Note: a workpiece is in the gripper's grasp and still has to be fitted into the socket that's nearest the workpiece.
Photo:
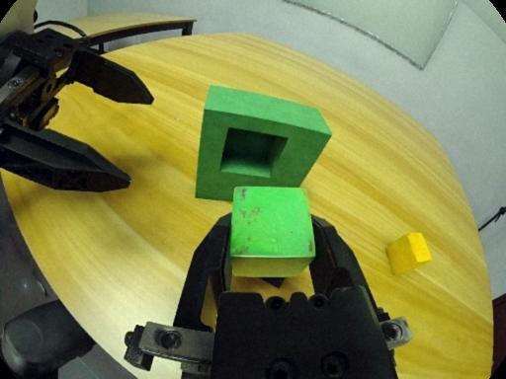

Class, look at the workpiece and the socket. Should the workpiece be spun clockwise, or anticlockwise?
clockwise

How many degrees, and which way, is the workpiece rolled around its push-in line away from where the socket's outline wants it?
13° counterclockwise.

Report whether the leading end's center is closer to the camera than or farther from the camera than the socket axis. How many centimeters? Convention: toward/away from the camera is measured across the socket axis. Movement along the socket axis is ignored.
Closer, 0.08 cm

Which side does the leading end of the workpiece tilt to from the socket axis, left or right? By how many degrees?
Right, 5 deg

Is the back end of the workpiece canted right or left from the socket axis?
Left

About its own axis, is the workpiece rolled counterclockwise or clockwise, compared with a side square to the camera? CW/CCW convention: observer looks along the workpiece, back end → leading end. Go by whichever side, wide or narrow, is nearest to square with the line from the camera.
Clockwise

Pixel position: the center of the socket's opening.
(251, 155)

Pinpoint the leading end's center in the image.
(268, 205)

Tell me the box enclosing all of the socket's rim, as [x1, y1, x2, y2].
[218, 127, 289, 177]

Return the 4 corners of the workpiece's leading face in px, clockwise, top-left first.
(234, 185), (307, 187), (293, 221), (236, 220)

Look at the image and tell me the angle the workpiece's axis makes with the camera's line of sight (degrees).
58 deg

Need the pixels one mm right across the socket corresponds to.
1.3

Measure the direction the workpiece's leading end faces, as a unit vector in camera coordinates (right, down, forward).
[0.01, -0.80, 0.60]

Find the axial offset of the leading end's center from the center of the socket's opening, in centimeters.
4.80 cm

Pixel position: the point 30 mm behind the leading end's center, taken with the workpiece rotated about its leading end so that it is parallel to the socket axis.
(273, 251)

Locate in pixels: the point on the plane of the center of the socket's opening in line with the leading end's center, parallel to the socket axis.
(260, 153)
